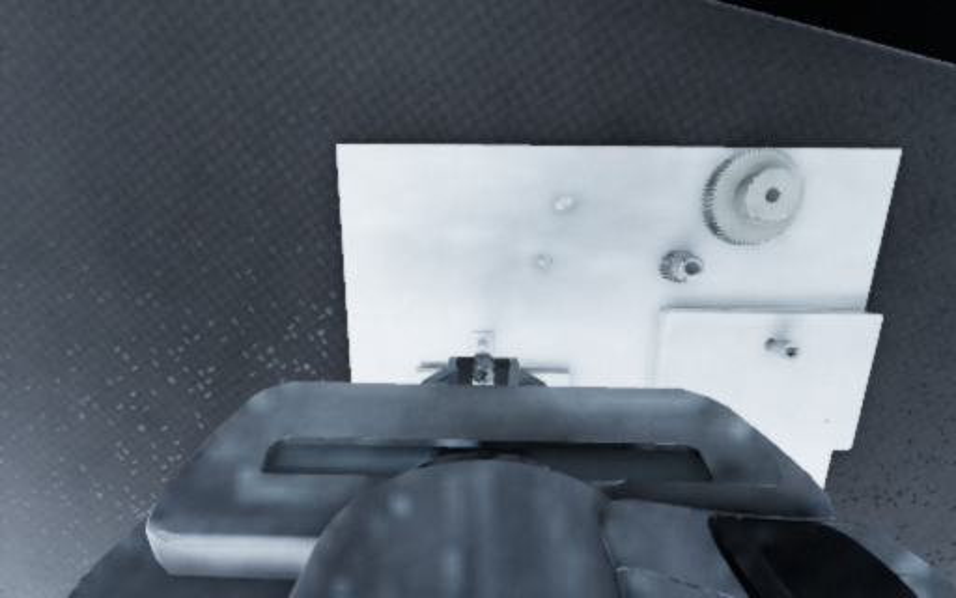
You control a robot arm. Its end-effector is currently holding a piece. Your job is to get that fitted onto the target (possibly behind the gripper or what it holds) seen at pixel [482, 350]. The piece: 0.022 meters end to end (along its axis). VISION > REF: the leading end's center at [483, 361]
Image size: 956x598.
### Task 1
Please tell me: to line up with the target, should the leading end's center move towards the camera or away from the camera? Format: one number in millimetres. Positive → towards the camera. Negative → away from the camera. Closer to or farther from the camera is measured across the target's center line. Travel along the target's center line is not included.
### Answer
0
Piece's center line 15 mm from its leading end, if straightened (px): [483, 370]
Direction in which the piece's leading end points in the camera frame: [0.02, -0.43, 0.90]

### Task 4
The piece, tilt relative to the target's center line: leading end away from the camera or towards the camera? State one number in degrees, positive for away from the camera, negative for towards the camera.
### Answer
-15
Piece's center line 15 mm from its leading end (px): [483, 376]
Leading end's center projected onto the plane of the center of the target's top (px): [482, 350]
